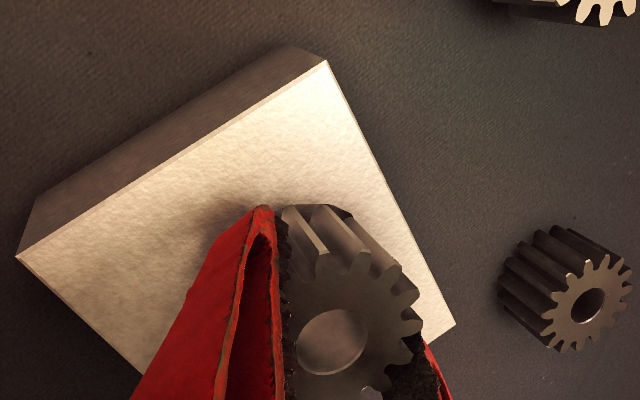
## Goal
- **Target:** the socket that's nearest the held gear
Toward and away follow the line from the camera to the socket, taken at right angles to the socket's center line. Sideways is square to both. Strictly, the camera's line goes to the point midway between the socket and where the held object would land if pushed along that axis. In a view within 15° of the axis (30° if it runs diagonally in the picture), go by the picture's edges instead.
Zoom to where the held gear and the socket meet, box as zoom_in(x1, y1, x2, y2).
zoom_in(110, 50, 460, 400)
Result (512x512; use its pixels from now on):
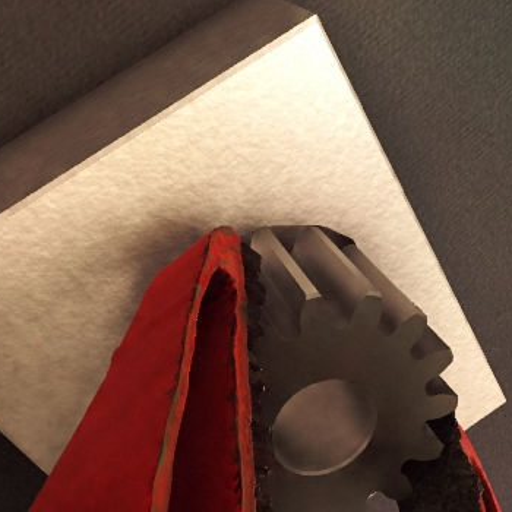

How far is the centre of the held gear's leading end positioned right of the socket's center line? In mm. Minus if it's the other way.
-0.5

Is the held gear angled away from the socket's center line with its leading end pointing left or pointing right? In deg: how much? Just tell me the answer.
0 degrees

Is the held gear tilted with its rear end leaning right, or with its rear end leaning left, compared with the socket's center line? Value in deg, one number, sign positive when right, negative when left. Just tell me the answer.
0

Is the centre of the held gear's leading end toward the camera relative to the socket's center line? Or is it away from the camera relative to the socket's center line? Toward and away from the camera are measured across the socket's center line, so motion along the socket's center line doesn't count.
Toward

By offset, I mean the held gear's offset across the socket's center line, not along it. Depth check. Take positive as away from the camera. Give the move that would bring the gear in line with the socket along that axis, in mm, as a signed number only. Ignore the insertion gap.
+3.0

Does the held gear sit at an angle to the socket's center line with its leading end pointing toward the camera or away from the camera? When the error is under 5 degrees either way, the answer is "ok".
ok
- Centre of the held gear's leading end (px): (273, 340)
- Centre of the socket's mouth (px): (279, 343)
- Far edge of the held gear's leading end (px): (322, 424)
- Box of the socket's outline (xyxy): [149, 225, 394, 447]
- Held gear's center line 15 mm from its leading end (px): (301, 388)
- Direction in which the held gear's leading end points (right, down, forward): [-0.32, -0.34, 0.88]
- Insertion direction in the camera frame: [-0.34, -0.38, 0.86]
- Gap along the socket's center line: 2.5 mm
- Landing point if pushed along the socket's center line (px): (269, 332)
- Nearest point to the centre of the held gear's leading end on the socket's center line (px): (283, 350)
